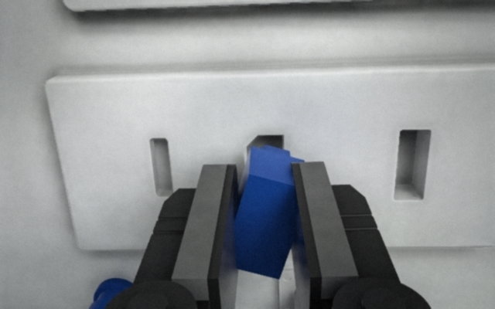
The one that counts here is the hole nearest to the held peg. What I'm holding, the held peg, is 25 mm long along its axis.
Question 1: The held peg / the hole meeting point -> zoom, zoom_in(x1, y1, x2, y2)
zoom_in(220, 110, 360, 250)
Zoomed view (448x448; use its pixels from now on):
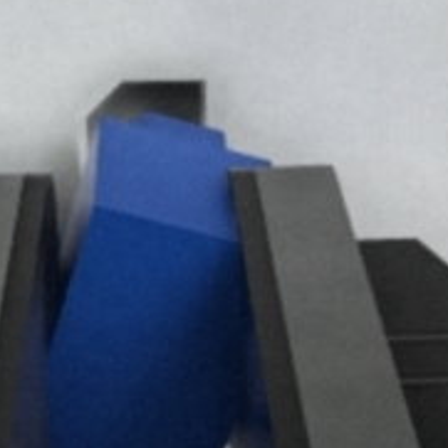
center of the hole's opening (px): [142, 191]
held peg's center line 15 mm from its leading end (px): [144, 302]
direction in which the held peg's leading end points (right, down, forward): [0.03, -0.36, 0.93]
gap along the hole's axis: 4.8 mm
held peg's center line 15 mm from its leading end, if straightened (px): [141, 305]
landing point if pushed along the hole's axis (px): [143, 189]
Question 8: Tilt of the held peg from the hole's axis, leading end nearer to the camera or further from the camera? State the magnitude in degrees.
1° further
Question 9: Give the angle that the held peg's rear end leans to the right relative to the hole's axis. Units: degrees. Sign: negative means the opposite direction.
1
